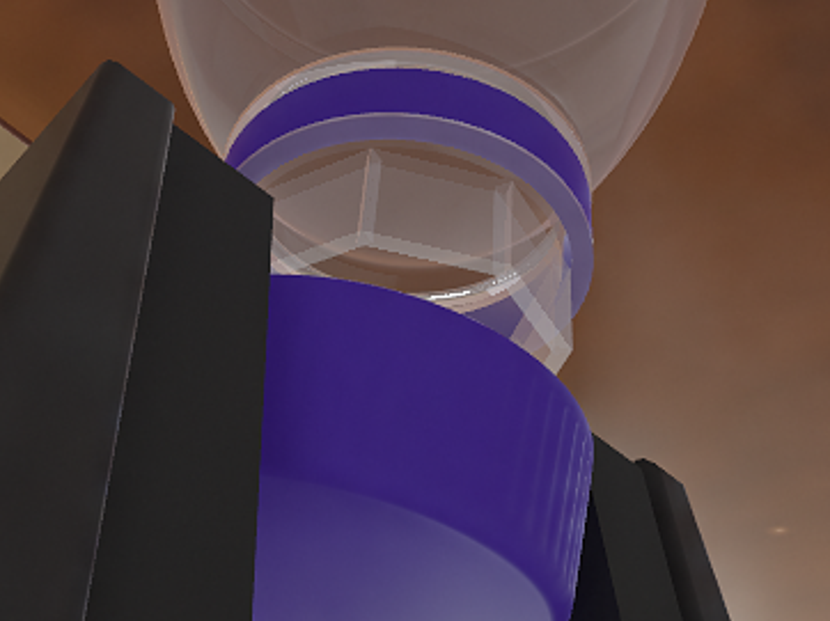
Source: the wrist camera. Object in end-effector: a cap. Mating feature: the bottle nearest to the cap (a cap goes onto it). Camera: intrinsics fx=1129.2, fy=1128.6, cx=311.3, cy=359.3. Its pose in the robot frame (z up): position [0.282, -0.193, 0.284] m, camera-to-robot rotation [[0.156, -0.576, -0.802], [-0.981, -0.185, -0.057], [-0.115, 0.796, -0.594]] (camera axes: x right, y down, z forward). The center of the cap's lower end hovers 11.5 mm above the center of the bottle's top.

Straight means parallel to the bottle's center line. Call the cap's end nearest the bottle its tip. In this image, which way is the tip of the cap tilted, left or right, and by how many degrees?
Right, 5 degrees

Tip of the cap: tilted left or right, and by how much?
Right by 5°

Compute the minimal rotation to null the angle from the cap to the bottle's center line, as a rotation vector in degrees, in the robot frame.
[4, 4, 0]

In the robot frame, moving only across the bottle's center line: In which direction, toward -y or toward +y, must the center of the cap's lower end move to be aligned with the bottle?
-y

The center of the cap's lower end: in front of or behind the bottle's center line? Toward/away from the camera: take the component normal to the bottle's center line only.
in front

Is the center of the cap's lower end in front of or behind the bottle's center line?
in front

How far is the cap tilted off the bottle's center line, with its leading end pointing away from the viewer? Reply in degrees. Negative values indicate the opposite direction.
-3

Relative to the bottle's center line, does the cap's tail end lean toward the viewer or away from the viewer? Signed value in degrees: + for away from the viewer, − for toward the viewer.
3

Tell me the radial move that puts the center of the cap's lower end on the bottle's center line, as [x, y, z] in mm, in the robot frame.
[-6.1, -3.7, 0.0]

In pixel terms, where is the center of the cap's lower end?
(339, 428)

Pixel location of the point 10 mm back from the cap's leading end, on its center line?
(309, 566)

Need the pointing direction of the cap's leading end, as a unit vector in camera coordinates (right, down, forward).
[0.20, -0.82, 0.54]

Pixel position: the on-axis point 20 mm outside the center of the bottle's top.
(365, 593)

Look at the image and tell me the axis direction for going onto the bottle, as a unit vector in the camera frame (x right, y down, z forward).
[0.12, -0.80, 0.59]

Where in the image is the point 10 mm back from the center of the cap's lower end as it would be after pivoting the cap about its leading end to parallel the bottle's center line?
(323, 564)

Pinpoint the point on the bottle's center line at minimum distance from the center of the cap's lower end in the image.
(376, 483)

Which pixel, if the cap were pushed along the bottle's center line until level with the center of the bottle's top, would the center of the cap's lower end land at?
(355, 295)
